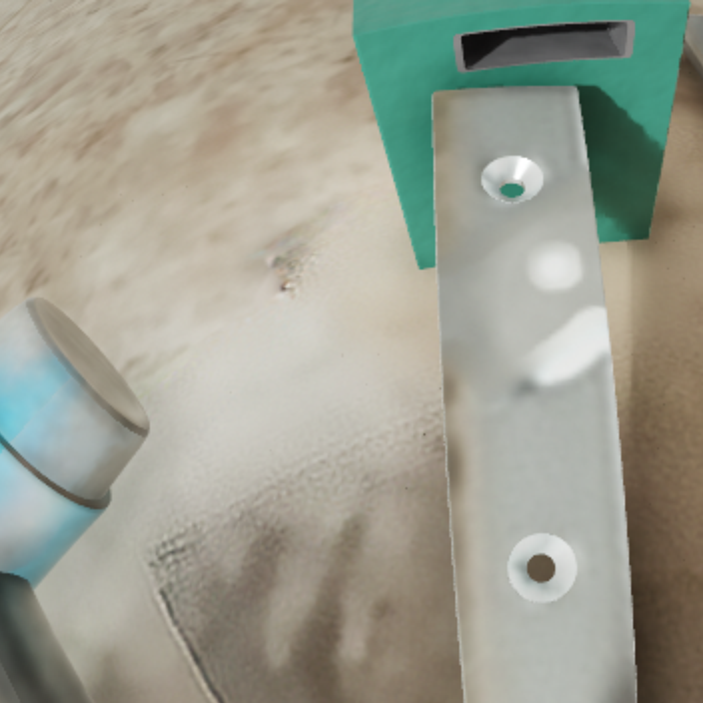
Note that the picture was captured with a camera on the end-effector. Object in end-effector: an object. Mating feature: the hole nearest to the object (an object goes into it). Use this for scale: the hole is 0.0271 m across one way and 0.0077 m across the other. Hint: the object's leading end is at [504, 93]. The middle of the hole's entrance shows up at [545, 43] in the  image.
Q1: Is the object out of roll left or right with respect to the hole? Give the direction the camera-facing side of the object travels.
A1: Right
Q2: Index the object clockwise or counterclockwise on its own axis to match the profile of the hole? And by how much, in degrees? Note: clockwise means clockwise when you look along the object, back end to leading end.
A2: Counterclockwise, 2.8°
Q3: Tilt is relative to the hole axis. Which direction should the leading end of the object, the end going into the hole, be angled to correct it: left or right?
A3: left
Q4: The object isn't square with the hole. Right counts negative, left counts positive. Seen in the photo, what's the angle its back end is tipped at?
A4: 8.4°
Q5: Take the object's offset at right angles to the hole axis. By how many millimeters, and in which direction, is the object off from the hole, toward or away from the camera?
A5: 5 mm away from the camera
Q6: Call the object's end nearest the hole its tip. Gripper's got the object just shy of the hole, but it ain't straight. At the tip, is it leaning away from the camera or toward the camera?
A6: Toward
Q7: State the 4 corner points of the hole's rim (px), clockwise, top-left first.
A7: [460, 35], [628, 21], [624, 56], [465, 70]
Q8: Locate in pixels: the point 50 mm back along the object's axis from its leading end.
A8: [525, 352]
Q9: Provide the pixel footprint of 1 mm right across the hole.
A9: 6.1
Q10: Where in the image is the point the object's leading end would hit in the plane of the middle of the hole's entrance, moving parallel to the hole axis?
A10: [500, 80]
